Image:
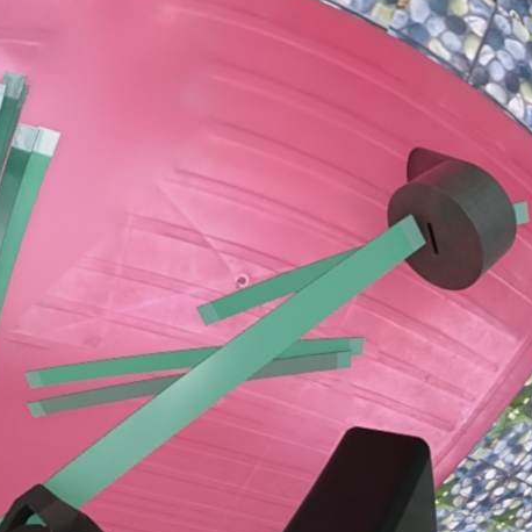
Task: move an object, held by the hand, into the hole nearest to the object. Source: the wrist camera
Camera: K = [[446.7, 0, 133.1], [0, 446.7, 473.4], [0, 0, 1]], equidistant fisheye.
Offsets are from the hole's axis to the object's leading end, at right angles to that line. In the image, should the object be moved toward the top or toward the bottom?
Bottom
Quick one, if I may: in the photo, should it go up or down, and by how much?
Down, 9.4 mm
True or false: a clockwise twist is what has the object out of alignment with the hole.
False
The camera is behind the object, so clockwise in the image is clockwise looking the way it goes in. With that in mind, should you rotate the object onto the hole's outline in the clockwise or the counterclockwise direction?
Rotate it in the clockwise direction.
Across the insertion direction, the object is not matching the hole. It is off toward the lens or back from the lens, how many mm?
Toward the lens, 2.6 mm.
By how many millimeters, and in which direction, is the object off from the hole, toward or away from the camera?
2.6 mm toward the camera
